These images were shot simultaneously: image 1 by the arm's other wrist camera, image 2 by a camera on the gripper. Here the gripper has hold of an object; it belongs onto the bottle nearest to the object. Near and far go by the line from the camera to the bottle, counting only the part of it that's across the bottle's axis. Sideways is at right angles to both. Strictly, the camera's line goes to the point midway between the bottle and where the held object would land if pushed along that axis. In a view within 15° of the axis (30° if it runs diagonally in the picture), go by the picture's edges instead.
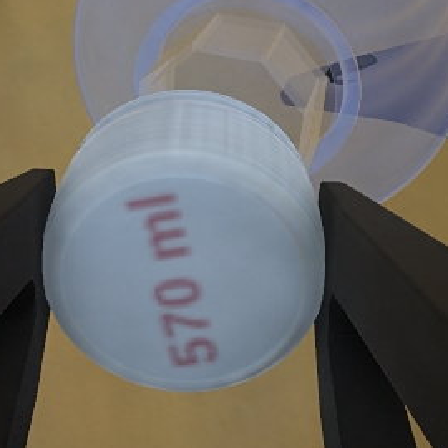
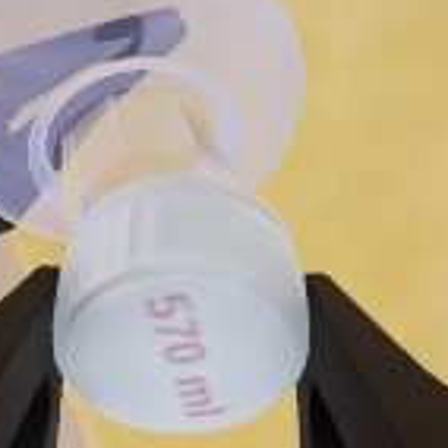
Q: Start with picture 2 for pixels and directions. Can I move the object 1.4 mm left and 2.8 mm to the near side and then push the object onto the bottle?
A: Not yet. That move goes the wrong way. Swing the object's back end 12° right and 5° to the far side, pivoting on its leading end. Move the object 1.4 mm left and 2.8 mm to the far side. Then guide it straight on.
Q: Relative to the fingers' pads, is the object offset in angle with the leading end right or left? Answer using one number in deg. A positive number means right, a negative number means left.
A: 0
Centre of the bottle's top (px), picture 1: (220, 130)
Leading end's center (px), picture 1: (187, 198)
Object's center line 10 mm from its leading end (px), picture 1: (184, 241)
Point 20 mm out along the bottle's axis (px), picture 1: (184, 194)
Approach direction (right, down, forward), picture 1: [0.28, -0.30, 0.91]
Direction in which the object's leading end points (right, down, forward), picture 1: [0.06, -0.35, 0.94]
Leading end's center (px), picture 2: (181, 264)
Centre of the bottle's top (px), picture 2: (155, 212)
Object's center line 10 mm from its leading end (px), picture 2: (181, 313)
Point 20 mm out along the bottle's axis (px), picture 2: (183, 301)
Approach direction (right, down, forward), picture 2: [-0.24, -0.49, 0.84]
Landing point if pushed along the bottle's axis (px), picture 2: (159, 197)
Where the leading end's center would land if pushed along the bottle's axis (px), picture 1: (215, 149)
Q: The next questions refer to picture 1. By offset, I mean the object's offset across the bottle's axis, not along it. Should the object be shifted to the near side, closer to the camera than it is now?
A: Yes
